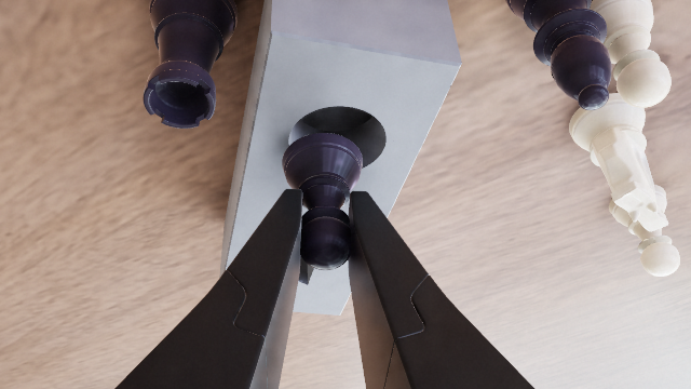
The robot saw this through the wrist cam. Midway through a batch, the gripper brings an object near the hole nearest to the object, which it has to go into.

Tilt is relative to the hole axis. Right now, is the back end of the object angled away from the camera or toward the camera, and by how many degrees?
Toward the camera, 3.8 degrees
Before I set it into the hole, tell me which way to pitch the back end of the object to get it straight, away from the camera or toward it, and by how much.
Away from the camera by 3.8°
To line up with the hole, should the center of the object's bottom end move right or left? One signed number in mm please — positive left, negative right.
-4.0
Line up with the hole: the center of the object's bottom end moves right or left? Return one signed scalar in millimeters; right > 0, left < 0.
4.0
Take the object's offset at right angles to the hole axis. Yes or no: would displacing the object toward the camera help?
Yes
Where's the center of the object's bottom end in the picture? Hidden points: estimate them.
[322, 162]
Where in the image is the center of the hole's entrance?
[337, 141]
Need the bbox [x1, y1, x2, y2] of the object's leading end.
[281, 132, 362, 190]
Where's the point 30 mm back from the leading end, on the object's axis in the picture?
[326, 258]
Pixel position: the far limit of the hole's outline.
[338, 173]
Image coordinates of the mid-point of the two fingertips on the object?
[331, 199]
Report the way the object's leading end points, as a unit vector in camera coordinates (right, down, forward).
[-0.05, -0.73, 0.68]
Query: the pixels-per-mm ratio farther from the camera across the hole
2.8
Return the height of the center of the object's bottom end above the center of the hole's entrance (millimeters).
3.7 mm
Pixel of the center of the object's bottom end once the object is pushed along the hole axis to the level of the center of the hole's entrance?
[322, 151]
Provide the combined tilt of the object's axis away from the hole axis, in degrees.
3.8 degrees
